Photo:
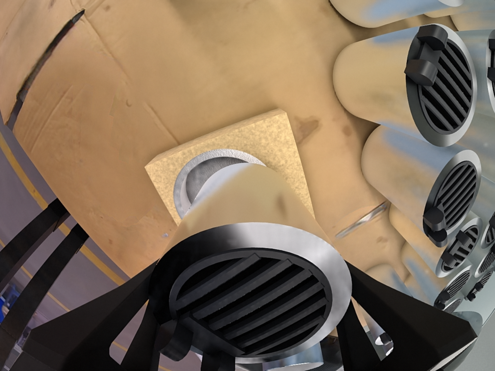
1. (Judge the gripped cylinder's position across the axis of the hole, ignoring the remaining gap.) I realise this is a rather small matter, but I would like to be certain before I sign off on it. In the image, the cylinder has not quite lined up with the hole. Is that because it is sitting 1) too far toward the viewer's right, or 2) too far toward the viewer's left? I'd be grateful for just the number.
1
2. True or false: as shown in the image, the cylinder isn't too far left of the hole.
True
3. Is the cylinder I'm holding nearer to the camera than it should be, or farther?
It's nearer than it should be.
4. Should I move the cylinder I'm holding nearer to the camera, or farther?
I should move it farther.
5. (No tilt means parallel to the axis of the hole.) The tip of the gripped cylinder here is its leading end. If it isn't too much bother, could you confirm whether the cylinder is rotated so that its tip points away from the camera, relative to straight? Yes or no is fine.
Yes
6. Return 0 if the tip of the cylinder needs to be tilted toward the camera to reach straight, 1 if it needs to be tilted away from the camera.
0
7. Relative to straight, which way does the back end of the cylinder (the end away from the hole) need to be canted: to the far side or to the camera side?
Far side
